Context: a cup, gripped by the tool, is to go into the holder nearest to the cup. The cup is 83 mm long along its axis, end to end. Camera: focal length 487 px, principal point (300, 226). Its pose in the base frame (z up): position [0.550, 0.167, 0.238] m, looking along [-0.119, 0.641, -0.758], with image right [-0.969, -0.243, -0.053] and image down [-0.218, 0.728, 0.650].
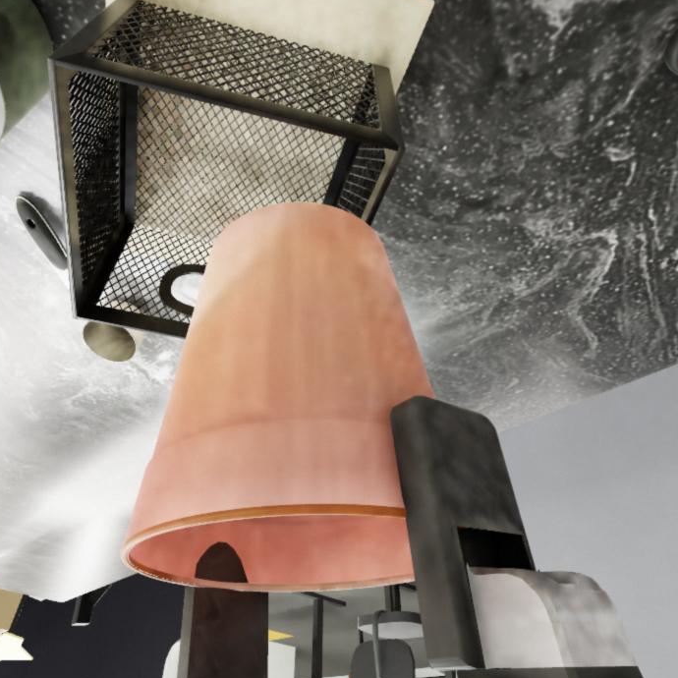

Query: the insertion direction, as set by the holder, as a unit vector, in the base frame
[0.00, 0.00, -1.00]
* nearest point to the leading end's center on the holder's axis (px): (206, 260)
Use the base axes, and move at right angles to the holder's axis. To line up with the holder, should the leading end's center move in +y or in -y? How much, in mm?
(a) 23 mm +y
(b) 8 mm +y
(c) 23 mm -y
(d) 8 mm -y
b
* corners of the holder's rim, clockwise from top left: (54, 63), (398, 149), (304, 360), (76, 317)
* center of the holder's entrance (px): (209, 248)
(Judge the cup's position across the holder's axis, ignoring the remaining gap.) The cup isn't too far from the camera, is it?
No, it isn't.
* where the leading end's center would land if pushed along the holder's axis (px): (298, 249)
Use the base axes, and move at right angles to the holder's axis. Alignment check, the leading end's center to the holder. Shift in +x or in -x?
+x
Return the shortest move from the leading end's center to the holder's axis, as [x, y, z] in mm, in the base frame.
[29.3, 8.4, 0.0]
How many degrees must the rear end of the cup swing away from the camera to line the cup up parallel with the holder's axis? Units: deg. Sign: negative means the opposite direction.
-4.2
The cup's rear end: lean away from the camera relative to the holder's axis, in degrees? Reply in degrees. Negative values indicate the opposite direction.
+4.2
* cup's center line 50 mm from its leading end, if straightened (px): (286, 402)
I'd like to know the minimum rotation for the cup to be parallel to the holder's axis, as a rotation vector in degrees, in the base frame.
[4, 5, 0]
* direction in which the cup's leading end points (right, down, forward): [-0.02, -0.72, 0.70]
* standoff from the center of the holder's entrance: 6 mm
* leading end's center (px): (297, 261)
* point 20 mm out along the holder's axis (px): (196, 292)
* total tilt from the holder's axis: 6.6 deg
